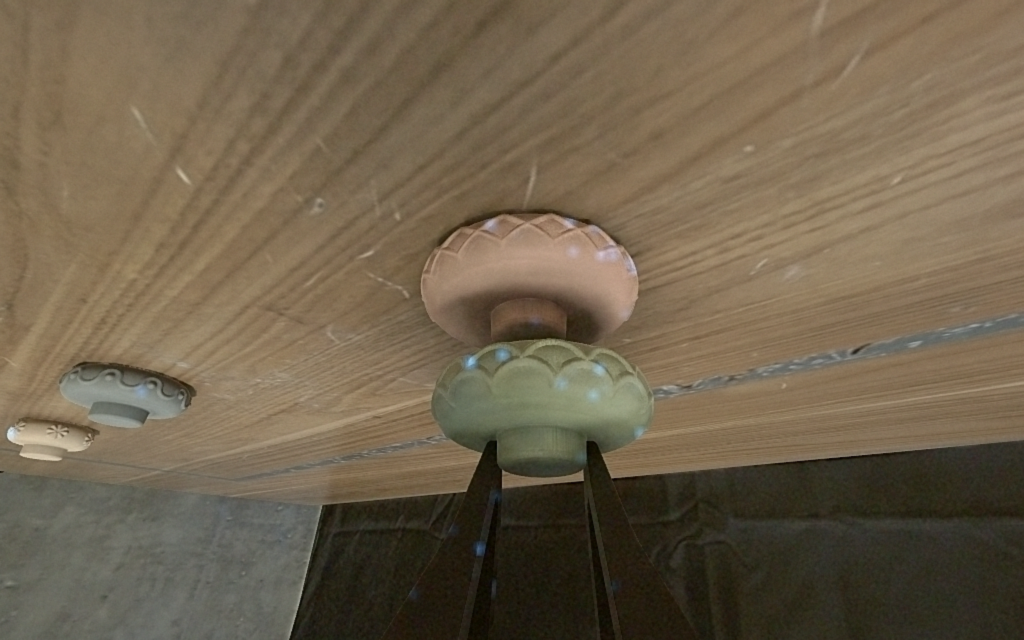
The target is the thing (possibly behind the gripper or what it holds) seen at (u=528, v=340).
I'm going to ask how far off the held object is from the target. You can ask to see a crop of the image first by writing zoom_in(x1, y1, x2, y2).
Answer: zoom_in(370, 290, 690, 610)
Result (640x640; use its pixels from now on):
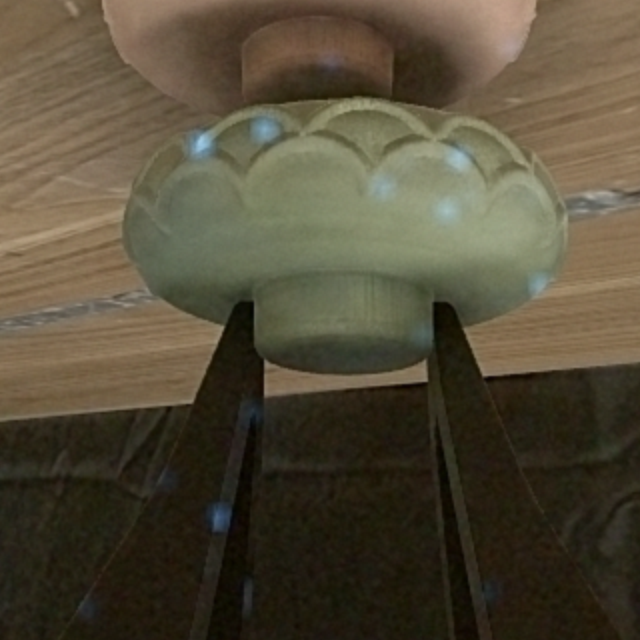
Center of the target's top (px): (316, 100)
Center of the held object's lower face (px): (341, 188)
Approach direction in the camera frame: [0.02, -0.87, 0.50]
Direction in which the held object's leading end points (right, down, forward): [0.03, -0.84, 0.55]
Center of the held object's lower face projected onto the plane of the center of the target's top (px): (339, 99)
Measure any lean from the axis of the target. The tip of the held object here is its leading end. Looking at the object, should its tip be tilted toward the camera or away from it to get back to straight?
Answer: toward
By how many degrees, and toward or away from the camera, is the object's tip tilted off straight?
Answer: 3 degrees, away from the camera.
